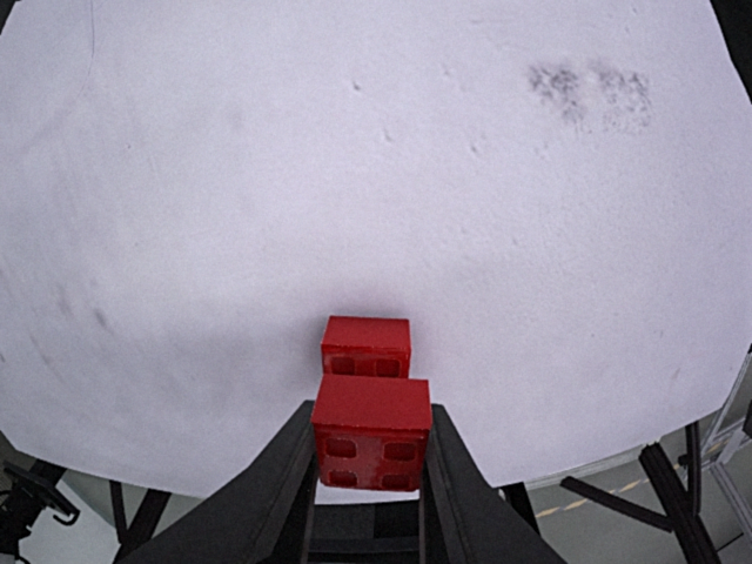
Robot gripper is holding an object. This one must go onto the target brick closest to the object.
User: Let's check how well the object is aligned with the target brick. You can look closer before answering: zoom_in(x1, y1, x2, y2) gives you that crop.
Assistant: zoom_in(280, 330, 480, 530)
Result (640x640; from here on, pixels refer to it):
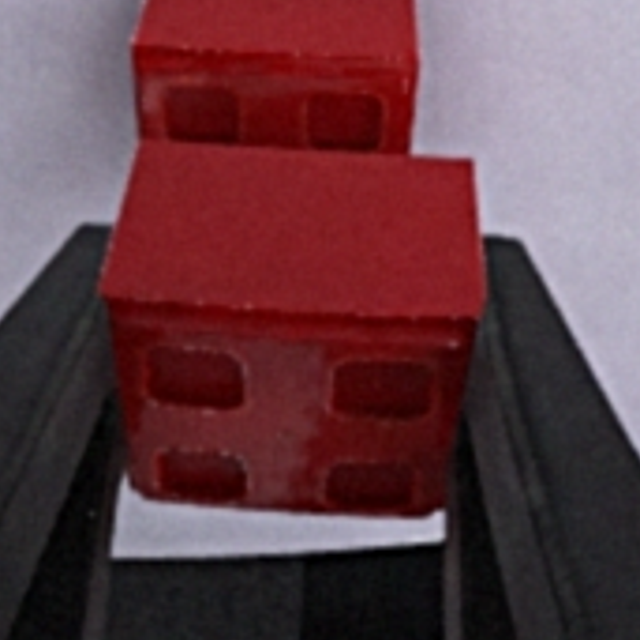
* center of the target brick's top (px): [271, 173]
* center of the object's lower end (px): [301, 263]
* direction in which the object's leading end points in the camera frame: [0.06, -0.45, 0.89]
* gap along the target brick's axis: 16.5 mm
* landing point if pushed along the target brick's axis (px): [308, 154]
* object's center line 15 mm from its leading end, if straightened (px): [293, 382]
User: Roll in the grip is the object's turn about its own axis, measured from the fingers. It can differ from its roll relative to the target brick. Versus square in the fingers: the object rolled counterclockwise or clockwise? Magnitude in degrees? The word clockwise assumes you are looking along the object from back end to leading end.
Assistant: 0 degrees
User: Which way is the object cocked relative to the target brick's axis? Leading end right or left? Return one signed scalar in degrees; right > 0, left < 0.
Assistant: 1
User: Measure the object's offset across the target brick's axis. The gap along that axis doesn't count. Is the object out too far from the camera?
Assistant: No
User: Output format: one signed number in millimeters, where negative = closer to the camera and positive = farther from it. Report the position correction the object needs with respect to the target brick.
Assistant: 3.2
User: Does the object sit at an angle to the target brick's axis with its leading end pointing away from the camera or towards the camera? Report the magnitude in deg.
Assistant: towards, 1 degree
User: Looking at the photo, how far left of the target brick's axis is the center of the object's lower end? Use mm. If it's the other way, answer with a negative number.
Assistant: -3.9
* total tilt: 1 degree
